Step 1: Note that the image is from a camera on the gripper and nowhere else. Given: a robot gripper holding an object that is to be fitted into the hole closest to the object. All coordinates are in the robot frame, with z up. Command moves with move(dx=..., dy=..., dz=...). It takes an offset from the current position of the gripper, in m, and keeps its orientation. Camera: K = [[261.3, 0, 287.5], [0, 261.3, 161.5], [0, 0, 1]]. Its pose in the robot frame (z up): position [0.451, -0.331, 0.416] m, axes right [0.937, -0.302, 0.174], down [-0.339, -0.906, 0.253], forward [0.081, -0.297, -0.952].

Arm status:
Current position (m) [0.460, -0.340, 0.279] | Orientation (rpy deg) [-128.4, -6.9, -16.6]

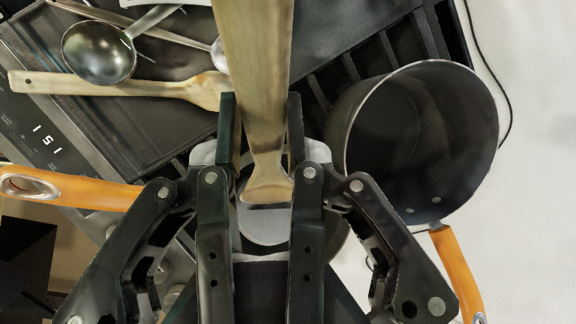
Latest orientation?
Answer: [-128.4, -6.9, -16.6]

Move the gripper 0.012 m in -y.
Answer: move(dx=0.000, dy=-0.012, dz=0.000)
